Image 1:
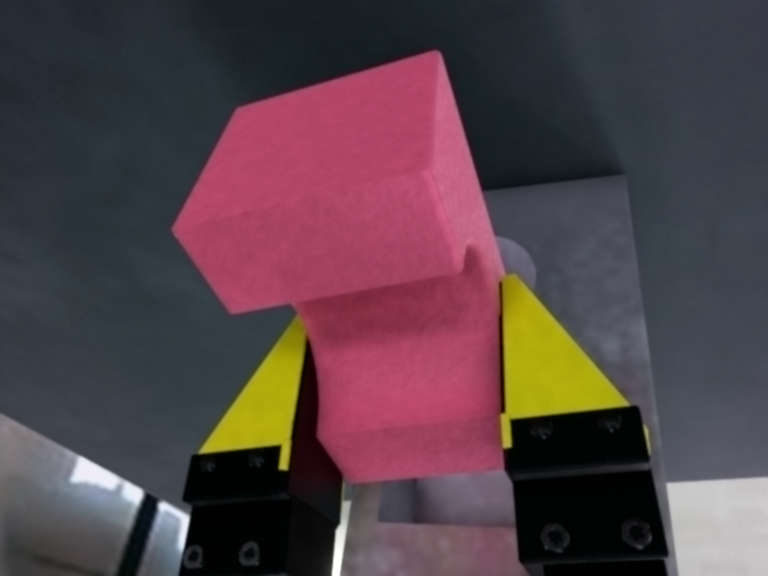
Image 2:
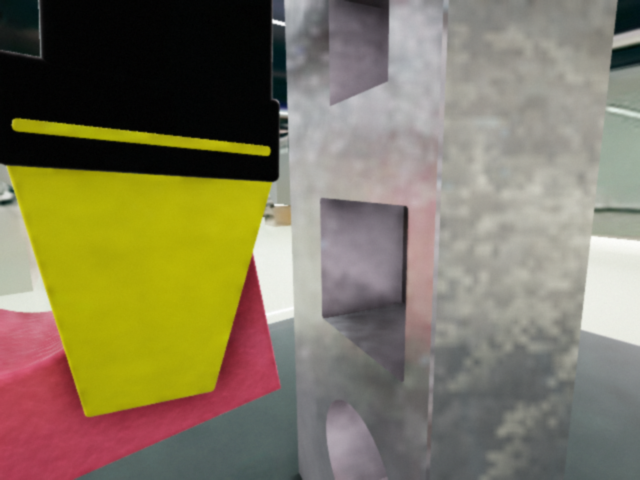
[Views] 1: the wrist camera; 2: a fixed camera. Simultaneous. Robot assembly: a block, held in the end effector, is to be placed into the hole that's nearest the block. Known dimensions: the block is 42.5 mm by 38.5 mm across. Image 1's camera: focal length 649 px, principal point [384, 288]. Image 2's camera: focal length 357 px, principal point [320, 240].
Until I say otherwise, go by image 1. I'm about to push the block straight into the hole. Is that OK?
Not yet. Tilt the block's rear end 8 degrees toward the camera, pivoting on its leading end. Roll it 5 degrees clockwise, as seen from its rear end. Shift the block 2.8 mm away from the camera. Then guide it straight in.
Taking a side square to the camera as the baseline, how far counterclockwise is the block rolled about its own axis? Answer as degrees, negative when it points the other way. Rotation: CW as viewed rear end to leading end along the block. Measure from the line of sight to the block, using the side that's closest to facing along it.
-22
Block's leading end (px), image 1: [439, 404]
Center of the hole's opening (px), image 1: [463, 451]
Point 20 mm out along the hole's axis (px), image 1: [447, 419]
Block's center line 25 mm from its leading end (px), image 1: [408, 336]
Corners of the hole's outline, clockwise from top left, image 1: [395, 389], [544, 385], [546, 529], [376, 522]
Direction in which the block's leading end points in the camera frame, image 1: [0.33, 0.70, 0.63]
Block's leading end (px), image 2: [235, 280]
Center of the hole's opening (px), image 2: [354, 275]
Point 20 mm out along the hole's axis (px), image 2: [287, 284]
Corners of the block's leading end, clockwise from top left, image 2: [203, 204], [243, 197], [282, 389], [231, 329]
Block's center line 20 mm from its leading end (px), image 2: [146, 305]
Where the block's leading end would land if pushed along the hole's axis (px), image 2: [353, 264]
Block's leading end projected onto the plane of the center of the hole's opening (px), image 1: [465, 461]
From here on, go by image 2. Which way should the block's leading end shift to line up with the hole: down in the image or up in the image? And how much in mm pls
2.9 mm down
